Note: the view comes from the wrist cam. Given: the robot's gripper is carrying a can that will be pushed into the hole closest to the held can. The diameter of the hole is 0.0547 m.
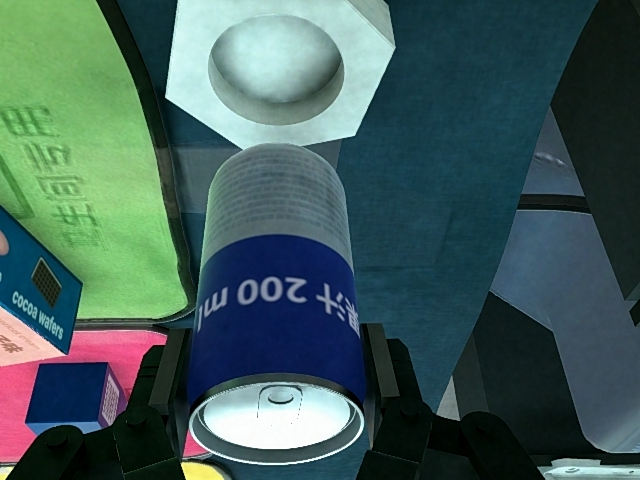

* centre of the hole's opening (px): (276,74)
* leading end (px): (277,187)
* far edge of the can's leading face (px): (276,228)
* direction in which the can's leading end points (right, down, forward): [-0.04, -0.73, 0.68]
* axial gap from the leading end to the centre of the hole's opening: 34.5 mm
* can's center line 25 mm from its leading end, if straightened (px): (276,236)
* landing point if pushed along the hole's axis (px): (278,128)

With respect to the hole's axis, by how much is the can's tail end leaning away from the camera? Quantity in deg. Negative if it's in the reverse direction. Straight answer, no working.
-6.0

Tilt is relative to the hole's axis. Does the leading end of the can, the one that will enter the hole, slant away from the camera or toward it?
away

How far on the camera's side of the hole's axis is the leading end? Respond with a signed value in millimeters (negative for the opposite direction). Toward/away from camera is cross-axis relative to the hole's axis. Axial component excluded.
-29.1

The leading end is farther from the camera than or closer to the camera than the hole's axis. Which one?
farther

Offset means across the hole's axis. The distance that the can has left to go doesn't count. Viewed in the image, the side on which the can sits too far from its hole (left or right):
Right

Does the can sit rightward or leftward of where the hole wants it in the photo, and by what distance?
Rightward, 0.9 mm
